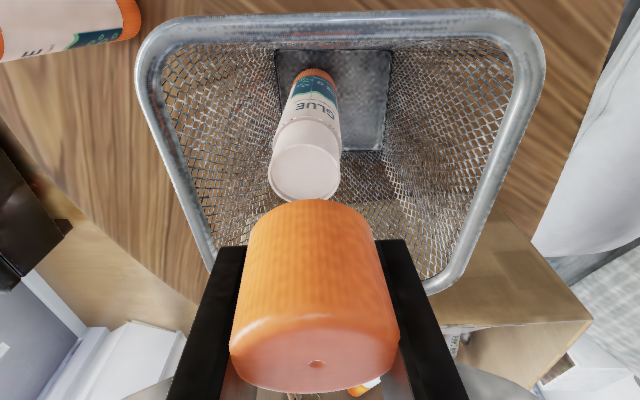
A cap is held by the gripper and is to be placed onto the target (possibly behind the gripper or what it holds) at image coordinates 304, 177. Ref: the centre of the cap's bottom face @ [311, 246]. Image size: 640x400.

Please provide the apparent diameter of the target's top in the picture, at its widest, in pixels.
73

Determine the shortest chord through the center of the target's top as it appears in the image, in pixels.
62

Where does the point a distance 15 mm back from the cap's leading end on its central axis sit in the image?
[314, 308]

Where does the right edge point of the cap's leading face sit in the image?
[371, 248]

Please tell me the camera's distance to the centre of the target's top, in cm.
8.9 cm

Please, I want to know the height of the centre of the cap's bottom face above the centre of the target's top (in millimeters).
33

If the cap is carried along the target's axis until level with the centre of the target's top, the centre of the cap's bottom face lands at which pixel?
[315, 172]

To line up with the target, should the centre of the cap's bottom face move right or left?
Left

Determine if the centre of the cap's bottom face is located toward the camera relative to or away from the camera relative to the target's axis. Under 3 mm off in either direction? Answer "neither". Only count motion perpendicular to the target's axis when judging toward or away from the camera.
neither

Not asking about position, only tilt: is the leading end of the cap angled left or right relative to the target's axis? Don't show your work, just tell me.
Left

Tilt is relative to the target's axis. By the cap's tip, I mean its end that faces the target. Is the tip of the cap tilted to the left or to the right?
The tip is tilted to the left.

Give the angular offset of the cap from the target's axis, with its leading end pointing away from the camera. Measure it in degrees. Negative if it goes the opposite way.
-1
